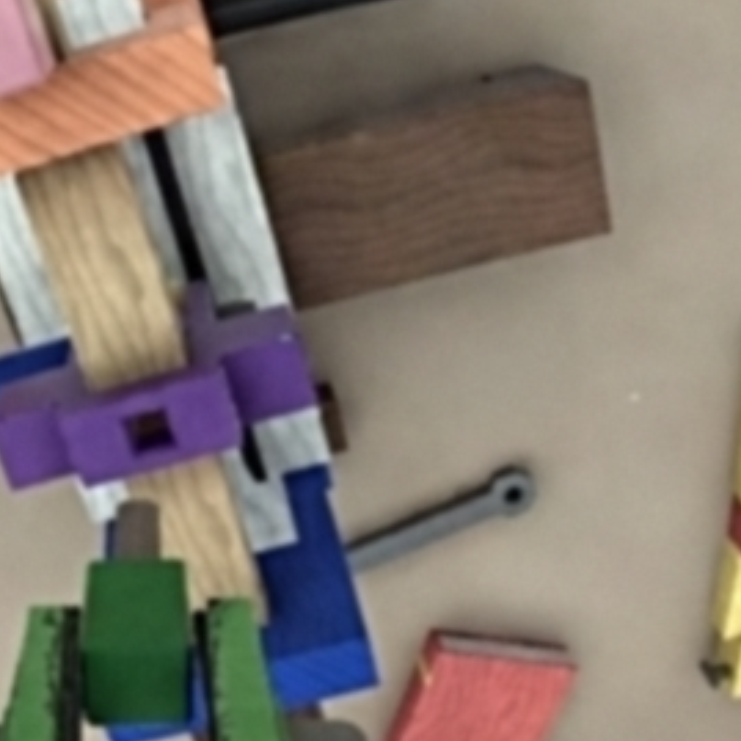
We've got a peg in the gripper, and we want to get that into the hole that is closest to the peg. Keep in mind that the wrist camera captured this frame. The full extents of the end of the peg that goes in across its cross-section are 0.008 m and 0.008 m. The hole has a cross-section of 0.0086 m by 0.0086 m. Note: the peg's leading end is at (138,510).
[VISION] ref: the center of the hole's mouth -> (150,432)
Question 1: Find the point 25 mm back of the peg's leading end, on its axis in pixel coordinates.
(137,586)
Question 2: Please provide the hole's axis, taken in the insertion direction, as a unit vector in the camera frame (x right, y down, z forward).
[-0.02, -0.50, 0.87]
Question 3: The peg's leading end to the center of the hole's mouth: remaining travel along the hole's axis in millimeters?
33.4 mm
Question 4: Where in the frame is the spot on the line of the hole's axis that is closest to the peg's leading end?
(149,510)
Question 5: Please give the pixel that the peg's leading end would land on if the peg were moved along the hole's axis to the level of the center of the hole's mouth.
(140,432)
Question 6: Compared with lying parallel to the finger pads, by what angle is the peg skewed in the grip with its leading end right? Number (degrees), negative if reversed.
0
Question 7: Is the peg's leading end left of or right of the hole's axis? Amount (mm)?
Left, 2.1 mm
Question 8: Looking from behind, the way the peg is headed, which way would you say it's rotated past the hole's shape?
Clockwise.
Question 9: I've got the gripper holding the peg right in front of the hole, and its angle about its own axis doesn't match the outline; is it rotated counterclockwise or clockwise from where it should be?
It's rotated 16° clockwise from where it should be.
